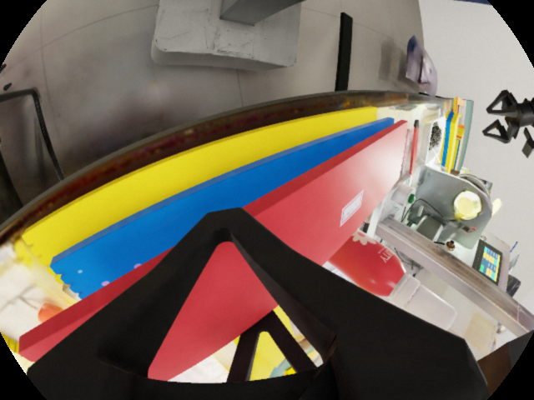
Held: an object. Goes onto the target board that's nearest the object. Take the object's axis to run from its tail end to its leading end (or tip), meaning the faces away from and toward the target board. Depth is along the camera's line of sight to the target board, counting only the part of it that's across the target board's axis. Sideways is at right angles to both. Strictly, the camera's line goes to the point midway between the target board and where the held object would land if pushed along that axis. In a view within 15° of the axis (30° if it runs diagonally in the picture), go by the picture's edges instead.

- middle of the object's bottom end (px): (320, 218)
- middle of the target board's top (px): (288, 202)
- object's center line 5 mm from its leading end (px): (327, 221)
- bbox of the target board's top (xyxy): [48, 117, 394, 328]
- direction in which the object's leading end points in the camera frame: [-0.65, -0.36, 0.67]
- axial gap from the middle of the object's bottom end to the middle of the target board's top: 33.1 mm
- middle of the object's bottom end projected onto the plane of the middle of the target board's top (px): (288, 197)
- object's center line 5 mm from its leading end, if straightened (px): (326, 221)

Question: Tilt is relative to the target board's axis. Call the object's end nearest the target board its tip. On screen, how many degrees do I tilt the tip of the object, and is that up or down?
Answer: 6°, up

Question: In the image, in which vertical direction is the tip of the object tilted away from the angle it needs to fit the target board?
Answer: Down

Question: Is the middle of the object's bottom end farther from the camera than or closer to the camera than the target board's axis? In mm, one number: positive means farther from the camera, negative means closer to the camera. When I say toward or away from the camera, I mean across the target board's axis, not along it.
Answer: -3.3

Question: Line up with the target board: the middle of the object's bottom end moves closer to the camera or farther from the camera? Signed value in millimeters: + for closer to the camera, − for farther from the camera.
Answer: -3.3

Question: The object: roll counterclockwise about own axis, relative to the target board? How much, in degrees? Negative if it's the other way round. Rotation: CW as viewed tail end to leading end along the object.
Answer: -1

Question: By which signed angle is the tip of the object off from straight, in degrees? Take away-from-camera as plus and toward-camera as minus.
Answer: -6°

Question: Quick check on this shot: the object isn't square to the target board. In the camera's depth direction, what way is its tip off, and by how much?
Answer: Toward the camera, 6°

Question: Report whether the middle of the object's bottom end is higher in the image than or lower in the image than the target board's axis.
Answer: higher

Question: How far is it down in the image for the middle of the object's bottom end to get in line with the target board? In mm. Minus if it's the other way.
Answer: +3.5
